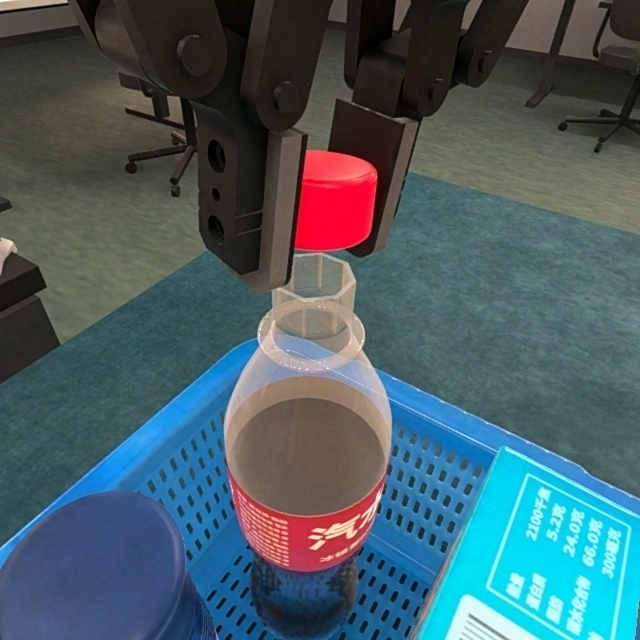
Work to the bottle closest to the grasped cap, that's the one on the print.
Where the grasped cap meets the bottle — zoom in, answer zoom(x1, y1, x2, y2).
zoom(180, 140, 390, 350)
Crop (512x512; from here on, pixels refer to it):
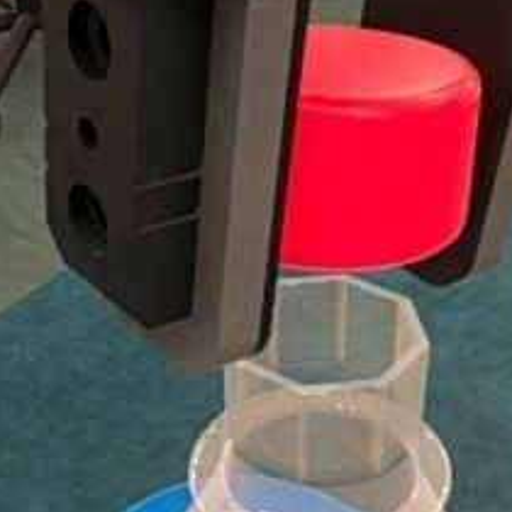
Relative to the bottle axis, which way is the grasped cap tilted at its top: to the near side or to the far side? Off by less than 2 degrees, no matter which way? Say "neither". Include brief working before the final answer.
If it were straight, the grasped cap would be seen about 60° from end-on
It's seen about 68° from end-on
Its top leans 68 - 60 = 8° to the far side, so its leading end points to the near side
Answer: Far side
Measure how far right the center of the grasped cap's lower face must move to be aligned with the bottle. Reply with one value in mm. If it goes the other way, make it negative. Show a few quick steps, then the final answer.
Leading end at (325, 217), bottle at (324, 329)
Gap along the axis ≈ 14.4 mm
Pushed straight on, it lands at (322, 329)
Its miss has a component of 2.1 px left
Scale that way ≈ 8.78 px/mm
Offset = 2.1 / 8.78 = 0.2 mm
Answer: +0.2
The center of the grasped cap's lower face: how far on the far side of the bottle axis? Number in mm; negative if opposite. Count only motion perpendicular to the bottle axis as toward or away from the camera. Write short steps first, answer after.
Leading end at (325, 217), bottle at (324, 329)
Gap along the axis ≈ 14.4 mm
Pushed straight on, it lands at (322, 329)
Its miss has a component of 0.4 px to the far side
Scale that way ≈ 5.12 px/mm
Offset = 0.4 / 5.12 = 0.1 mm
Answer: +0.1
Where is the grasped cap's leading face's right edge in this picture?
(462, 225)
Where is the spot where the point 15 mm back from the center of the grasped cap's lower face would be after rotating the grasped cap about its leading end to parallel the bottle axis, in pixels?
(329, 82)
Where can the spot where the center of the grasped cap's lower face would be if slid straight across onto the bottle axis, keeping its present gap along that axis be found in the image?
(327, 218)
